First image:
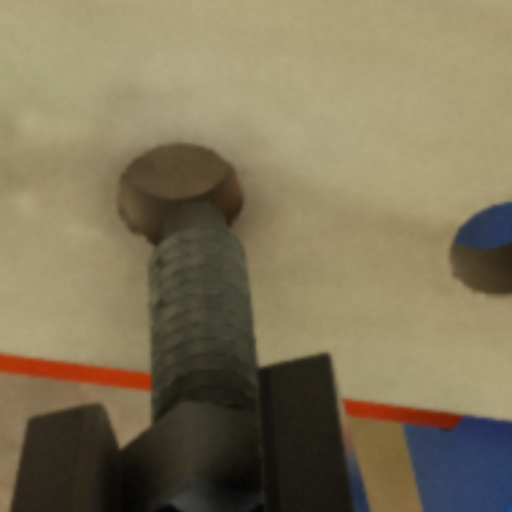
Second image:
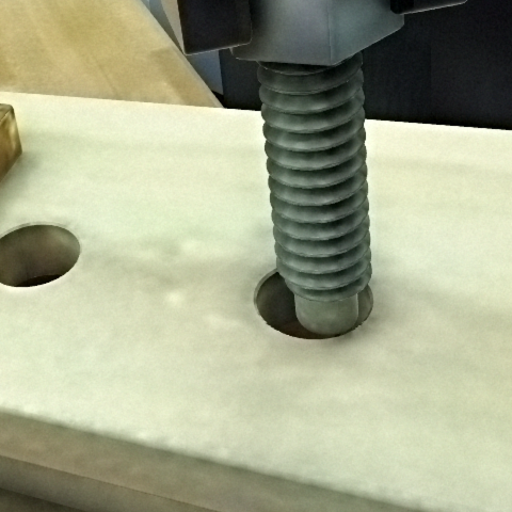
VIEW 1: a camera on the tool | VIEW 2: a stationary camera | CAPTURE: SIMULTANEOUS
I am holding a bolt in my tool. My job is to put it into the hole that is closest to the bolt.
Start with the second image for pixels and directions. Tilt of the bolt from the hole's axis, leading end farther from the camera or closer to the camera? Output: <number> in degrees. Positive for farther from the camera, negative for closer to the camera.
-1
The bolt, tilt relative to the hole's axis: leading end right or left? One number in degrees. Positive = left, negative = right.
-1
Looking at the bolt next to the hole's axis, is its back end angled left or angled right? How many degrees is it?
left, 1°
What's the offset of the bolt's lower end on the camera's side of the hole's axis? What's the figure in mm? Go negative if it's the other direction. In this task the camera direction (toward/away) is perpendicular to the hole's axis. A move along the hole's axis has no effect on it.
4
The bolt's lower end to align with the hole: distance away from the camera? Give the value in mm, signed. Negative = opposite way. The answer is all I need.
4
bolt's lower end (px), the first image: x=195, y=225
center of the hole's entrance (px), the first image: x=180, y=197
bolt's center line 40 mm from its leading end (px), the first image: x=210, y=466
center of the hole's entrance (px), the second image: x=312, y=298
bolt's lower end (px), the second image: x=327, y=316
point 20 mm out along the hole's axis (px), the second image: x=303, y=170
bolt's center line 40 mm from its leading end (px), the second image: x=306, y=32
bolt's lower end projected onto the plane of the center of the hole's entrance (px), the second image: x=327, y=318
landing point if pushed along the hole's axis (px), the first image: x=195, y=223
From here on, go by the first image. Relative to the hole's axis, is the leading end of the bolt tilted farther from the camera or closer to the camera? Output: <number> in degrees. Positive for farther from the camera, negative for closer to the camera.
1
